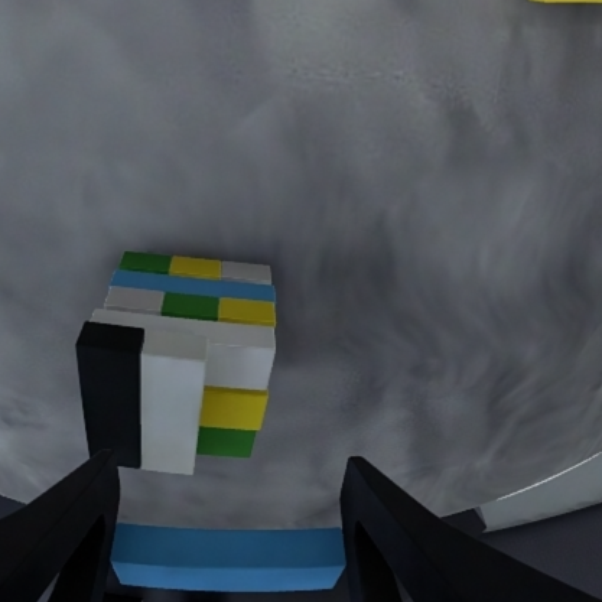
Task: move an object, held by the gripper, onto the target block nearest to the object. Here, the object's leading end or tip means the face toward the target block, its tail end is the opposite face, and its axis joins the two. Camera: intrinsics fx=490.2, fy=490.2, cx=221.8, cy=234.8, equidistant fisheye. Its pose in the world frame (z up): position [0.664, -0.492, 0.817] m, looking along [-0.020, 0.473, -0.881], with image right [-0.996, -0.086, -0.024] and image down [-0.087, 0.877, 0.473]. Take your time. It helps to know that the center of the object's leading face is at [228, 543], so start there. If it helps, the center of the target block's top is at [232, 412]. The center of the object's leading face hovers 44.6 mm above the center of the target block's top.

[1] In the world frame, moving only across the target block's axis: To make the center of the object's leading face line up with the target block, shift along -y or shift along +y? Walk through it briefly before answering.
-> Move right ≈ 0.4 mm, along [-1.00, -0.09, 0.00]
Move farther from the camera ≈ 2.0 mm, along [-0.09, 1.00, 0.00]
y: 0.4 × -0.09 + 2.0 × 1.0 = 2.0 mm
So: +y
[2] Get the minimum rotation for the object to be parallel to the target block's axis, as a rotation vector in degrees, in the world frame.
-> [1, 0, 0]
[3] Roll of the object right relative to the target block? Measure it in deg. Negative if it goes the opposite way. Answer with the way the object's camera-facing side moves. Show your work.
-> Across its leading end, its midline runs from [121, 536] to [335, 540]
Matched to the target block, that would run from [120, 532] to [333, 543]
So it's rolled about 4° left
So: -4
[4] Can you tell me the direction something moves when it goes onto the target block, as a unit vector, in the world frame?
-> [0.00, 0.00, -1.00]
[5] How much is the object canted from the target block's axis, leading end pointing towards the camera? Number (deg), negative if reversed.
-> 1
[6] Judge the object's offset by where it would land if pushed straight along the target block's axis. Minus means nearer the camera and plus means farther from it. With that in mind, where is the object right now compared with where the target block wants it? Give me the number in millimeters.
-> -2.0 mm
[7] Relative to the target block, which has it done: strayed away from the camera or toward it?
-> toward
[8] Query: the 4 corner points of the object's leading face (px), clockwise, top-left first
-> [116, 521], [341, 526], [329, 553], [126, 549]
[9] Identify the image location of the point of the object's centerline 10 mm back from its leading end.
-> [227, 580]
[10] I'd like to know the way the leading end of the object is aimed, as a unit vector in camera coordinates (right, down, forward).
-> [0.02, -0.49, 0.87]
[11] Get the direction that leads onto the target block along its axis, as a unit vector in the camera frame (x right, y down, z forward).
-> [0.02, -0.47, 0.88]
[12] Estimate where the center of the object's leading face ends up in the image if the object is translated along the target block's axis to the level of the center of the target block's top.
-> [230, 408]
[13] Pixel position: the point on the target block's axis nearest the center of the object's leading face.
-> [229, 546]
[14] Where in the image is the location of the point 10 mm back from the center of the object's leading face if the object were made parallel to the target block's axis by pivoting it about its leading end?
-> [227, 580]
